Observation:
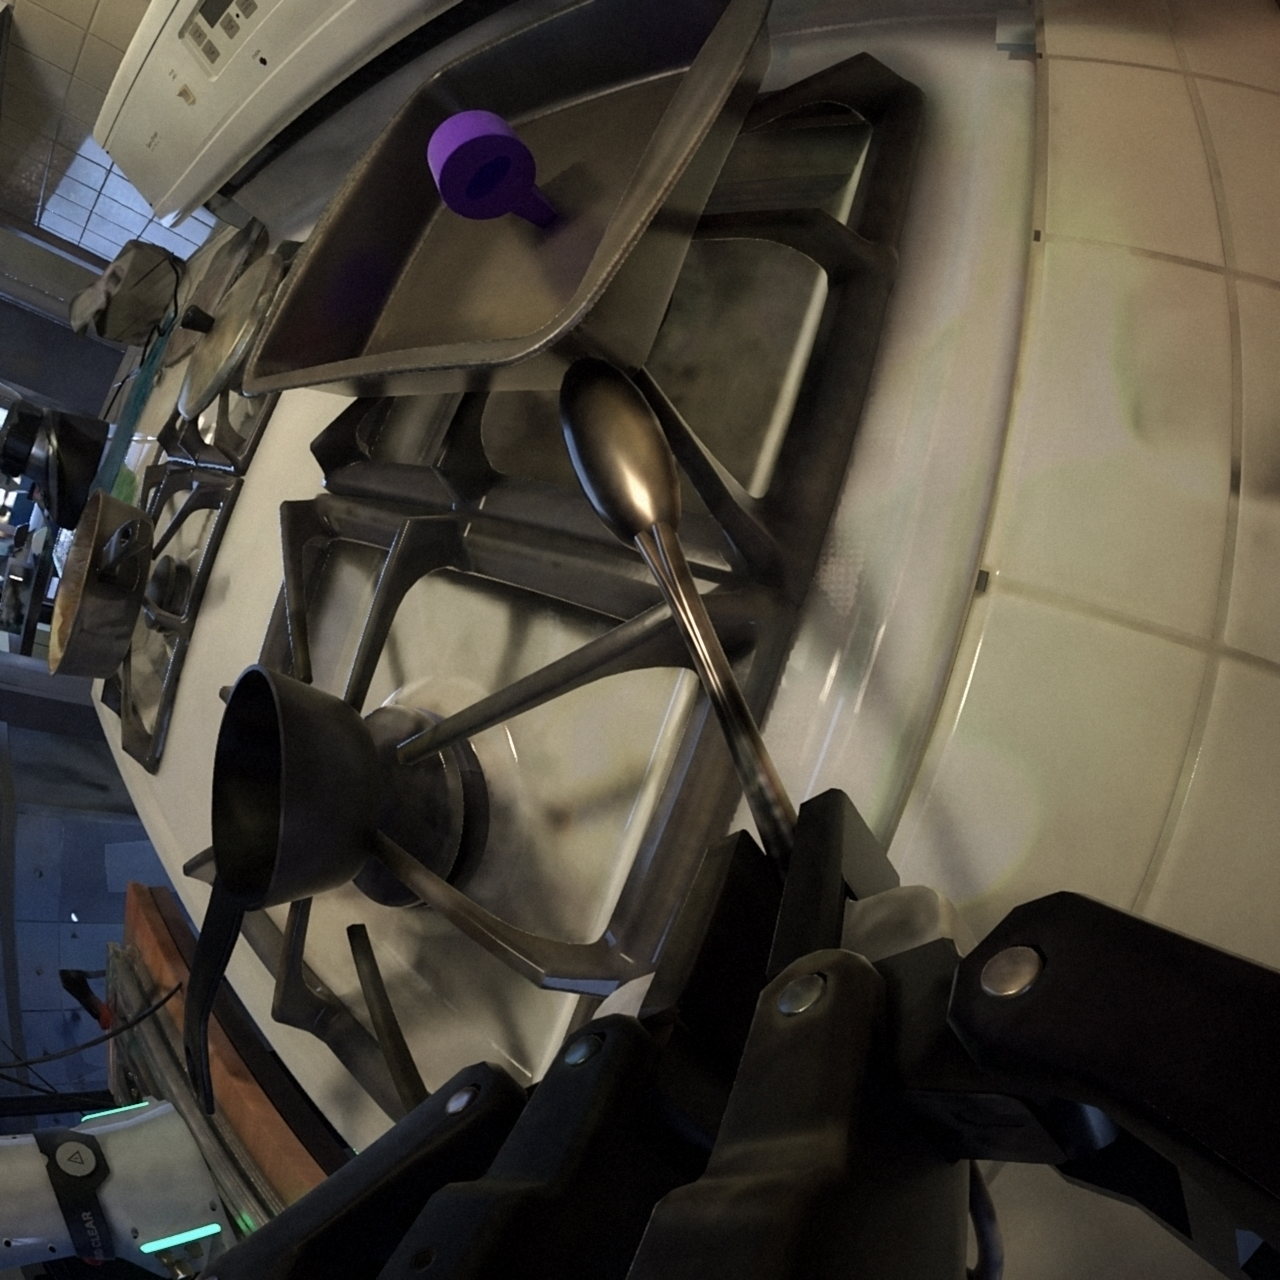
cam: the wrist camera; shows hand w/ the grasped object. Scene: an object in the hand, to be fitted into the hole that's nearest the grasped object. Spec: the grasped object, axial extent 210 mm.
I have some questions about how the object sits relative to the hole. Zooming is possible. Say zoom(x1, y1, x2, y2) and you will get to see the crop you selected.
zoom(370, 90, 930, 650)
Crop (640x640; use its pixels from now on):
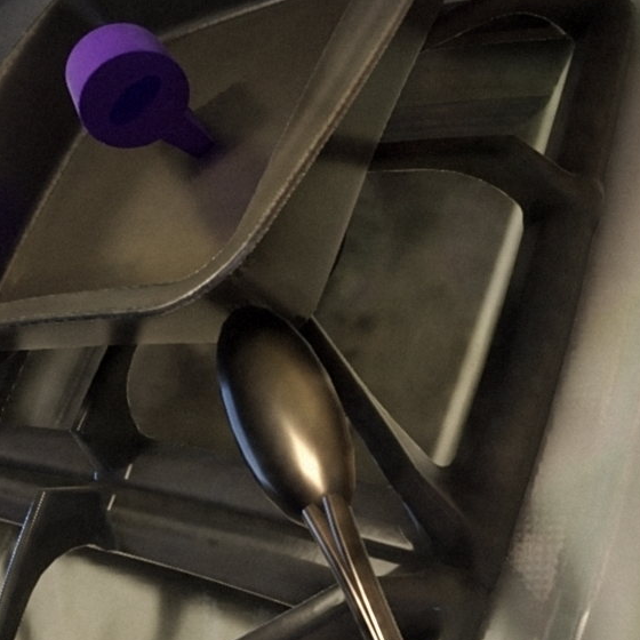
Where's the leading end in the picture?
(233, 312)
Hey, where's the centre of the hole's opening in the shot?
(134, 100)
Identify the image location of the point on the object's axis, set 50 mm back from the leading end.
(318, 485)
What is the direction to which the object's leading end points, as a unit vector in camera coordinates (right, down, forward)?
[-0.35, -0.84, 0.42]
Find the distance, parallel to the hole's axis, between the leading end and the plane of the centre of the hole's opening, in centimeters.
12.43 cm
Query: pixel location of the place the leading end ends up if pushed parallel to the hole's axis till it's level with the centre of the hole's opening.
(126, 105)
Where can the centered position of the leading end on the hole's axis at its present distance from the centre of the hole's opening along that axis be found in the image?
(246, 304)
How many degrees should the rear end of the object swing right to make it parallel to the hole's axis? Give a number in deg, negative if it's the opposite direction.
0
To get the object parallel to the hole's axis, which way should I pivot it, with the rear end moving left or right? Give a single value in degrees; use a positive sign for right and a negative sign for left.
0
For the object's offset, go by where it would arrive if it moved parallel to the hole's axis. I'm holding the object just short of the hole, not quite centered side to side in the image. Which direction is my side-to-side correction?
Rightward.
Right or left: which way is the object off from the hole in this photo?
It's off to the left.
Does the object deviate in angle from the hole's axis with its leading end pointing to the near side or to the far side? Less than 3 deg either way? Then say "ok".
ok
